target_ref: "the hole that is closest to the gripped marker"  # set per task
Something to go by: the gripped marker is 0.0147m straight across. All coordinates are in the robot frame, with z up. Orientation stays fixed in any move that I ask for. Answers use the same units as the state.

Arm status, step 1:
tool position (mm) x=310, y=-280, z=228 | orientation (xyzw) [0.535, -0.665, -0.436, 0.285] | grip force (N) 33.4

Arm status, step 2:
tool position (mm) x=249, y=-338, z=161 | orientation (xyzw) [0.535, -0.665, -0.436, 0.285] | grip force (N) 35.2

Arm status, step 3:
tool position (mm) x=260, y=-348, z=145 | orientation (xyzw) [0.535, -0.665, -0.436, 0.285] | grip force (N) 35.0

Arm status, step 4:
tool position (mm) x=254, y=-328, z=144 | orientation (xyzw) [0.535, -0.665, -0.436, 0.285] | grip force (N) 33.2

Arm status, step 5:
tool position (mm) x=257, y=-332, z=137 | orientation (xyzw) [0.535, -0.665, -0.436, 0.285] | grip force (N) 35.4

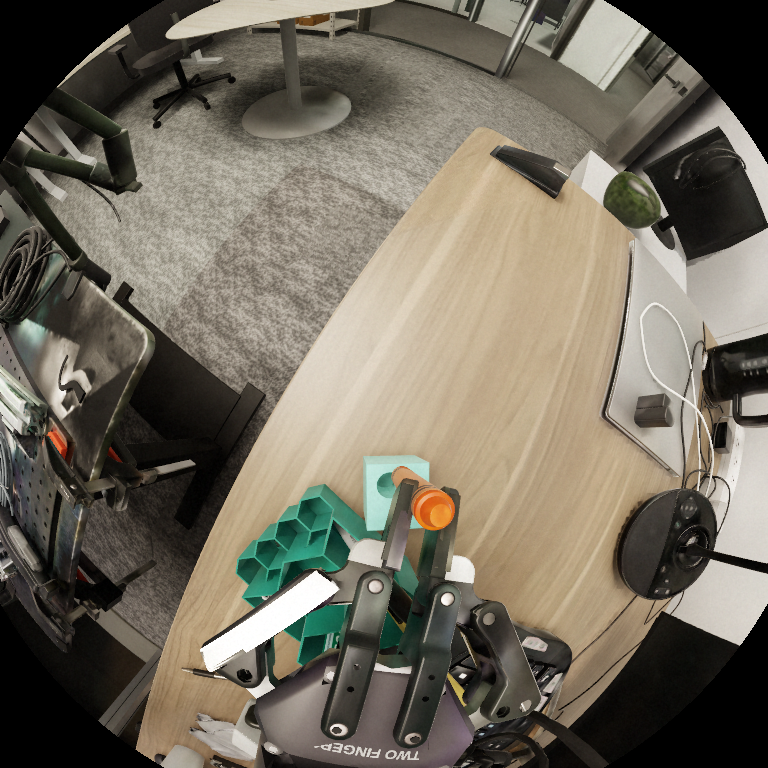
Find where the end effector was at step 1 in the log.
x=310, y=-280, z=228
